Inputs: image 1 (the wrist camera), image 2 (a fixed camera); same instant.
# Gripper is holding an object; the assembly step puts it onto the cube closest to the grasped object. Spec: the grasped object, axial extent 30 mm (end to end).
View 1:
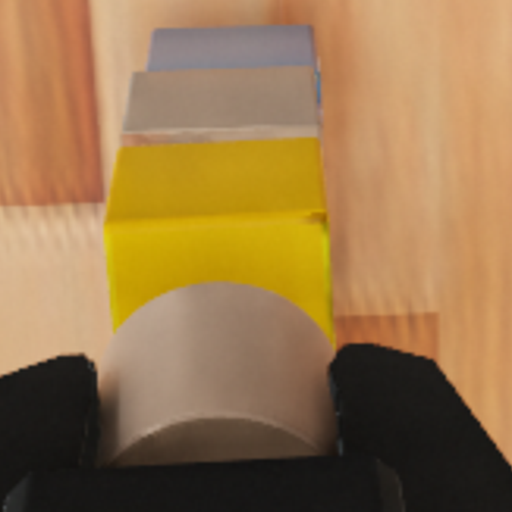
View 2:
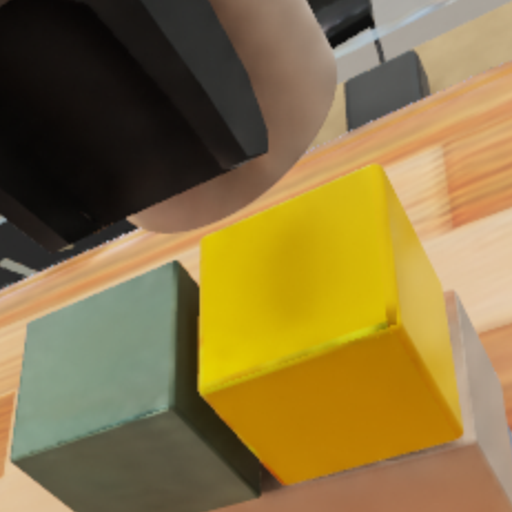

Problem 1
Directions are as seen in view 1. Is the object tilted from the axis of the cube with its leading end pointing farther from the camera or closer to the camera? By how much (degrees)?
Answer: 1° closer
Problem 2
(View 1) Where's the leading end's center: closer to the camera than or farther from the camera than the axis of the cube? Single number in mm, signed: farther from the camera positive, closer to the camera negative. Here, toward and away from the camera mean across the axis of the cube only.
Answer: -3.2
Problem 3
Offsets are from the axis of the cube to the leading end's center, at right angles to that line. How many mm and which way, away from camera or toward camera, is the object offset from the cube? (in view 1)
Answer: 3.2 mm toward the camera.
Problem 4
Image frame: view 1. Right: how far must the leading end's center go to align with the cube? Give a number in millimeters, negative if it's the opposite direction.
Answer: 0.3
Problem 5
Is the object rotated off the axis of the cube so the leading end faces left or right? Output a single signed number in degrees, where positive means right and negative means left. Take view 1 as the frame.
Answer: -1
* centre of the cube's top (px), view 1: [222, 316]
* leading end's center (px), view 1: [219, 388]
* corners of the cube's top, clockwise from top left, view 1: [100, 225], [330, 212], [338, 403], [118, 416]
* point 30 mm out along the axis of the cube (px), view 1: [221, 432]
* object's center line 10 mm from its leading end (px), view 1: [219, 432]
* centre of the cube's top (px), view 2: [286, 274]
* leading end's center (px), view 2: [221, 133]
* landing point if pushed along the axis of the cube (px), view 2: [308, 265]
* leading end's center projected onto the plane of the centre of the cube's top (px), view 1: [220, 295]
